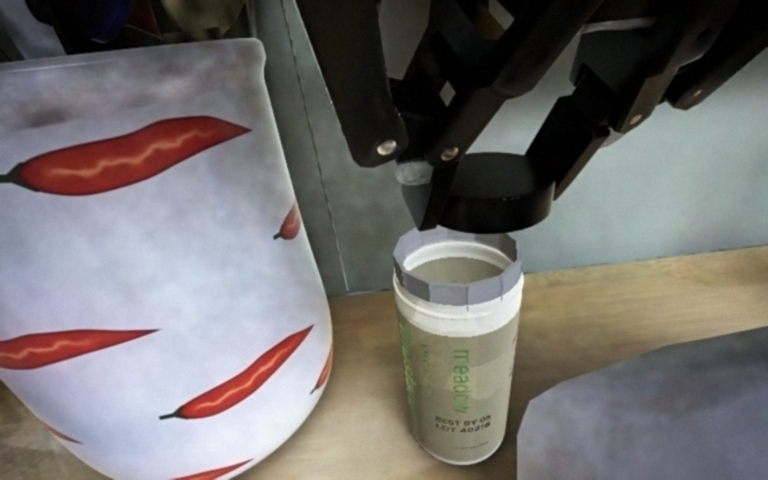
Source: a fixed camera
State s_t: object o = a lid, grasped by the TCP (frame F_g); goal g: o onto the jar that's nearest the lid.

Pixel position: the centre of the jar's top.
[455, 247]

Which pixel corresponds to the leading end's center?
[483, 202]

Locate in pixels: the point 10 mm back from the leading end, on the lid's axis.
[484, 179]

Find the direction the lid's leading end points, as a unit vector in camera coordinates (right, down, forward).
[0.10, 0.85, 0.52]

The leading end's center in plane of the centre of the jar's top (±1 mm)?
no

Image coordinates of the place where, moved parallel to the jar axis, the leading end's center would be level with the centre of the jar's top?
[483, 211]

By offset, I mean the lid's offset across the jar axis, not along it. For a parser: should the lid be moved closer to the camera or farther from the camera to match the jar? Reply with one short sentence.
It should be moved closer to the camera.

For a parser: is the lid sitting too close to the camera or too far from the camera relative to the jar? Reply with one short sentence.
It is too far from the camera.

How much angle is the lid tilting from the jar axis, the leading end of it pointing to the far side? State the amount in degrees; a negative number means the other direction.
0
